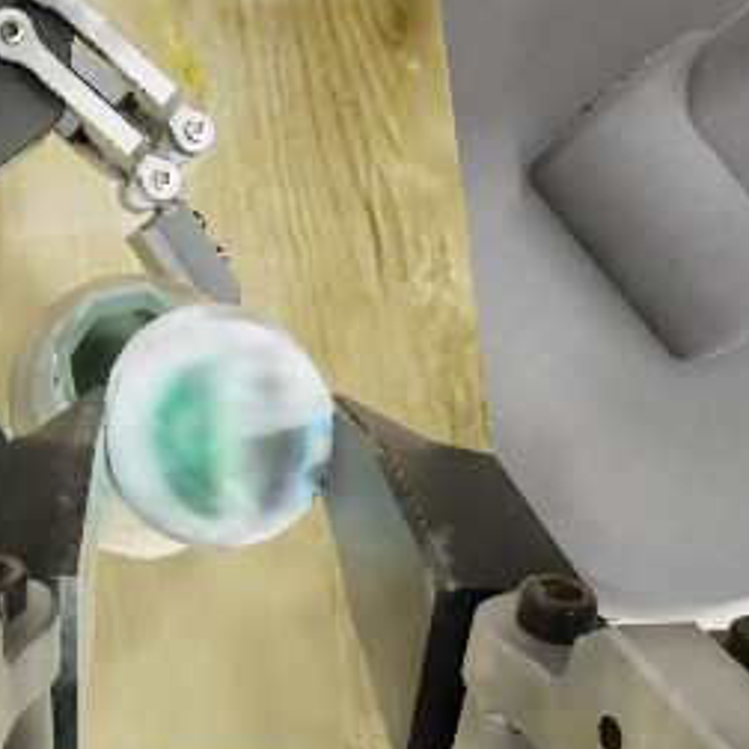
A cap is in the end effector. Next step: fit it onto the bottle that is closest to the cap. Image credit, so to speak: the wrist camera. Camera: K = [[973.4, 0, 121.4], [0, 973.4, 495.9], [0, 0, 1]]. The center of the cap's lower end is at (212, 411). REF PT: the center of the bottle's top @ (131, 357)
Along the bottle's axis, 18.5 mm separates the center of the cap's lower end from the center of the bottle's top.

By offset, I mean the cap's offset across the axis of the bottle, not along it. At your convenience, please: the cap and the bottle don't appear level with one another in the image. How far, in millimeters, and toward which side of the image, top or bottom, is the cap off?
Toward the bottom, 11.4 mm
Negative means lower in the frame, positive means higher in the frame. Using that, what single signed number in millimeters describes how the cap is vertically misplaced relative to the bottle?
-11.4 mm
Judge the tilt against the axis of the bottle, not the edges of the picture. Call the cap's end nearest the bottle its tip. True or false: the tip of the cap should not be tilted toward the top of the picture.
True
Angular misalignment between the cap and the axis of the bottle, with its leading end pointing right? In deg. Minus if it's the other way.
0
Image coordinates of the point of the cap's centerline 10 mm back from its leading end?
(216, 432)
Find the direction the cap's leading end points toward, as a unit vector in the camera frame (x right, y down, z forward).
[0.02, -0.35, 0.93]
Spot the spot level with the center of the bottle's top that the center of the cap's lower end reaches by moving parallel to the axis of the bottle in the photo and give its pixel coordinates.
(203, 428)
